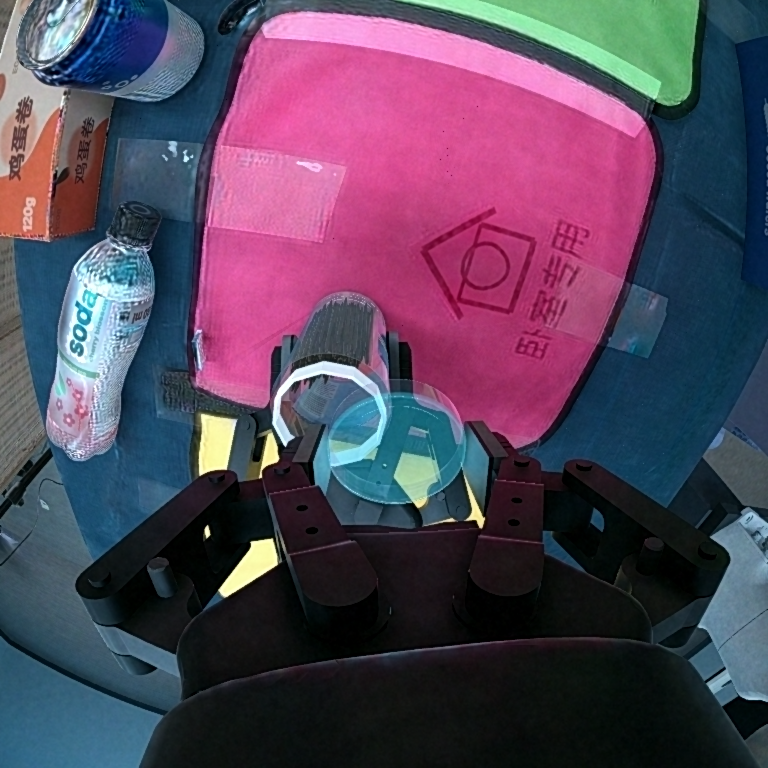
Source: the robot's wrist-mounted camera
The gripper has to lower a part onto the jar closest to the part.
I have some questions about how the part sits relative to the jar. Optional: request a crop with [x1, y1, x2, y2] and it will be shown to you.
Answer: [230, 240, 630, 640]
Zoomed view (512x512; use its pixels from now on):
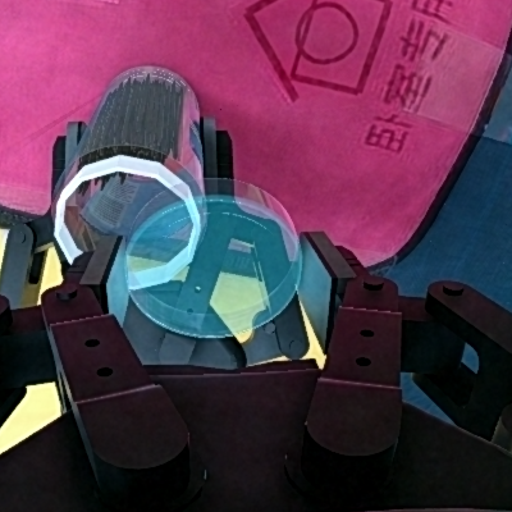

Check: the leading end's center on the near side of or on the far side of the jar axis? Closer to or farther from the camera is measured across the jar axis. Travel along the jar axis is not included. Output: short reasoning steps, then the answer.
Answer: Leading end at [212, 252], jar at [125, 233]
Gap along the axis ≈ 5.7 mm
Pushed straight on, it lands at [211, 242]
Its miss has a component of 3.5 px to the far side
Scale that way ≈ 2.53 px/mm
Offset = 3.5 / 2.53 = 1.4 mm
=> far side

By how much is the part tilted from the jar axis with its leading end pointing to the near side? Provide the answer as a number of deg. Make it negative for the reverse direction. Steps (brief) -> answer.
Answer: If it were straight, the part would be seen about 36° from end-on
It's seen about 36° from end-on
Its rear end leans 36 - 36 = 0°
=> 0
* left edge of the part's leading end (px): [126, 247]
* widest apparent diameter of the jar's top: 145 px
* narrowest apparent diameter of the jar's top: 120 px
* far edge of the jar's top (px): [125, 289]
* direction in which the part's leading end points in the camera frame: [-0.02, -0.48, 0.88]
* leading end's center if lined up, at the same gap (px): [123, 243]
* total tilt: 0 degrees
